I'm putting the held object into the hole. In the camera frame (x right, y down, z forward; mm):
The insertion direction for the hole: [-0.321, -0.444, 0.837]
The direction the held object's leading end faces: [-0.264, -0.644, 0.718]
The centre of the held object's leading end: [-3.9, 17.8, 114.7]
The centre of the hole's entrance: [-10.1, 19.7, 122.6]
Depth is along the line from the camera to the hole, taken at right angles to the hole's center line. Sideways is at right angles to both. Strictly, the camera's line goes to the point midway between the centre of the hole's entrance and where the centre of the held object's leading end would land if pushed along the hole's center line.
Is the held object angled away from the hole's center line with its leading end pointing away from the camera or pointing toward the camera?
Toward

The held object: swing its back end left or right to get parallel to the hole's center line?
Right

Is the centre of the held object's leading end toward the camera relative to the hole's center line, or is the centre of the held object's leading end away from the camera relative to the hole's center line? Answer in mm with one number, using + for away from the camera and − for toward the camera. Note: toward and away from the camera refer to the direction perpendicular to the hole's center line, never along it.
-3.9

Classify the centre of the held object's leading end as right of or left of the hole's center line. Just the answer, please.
Right
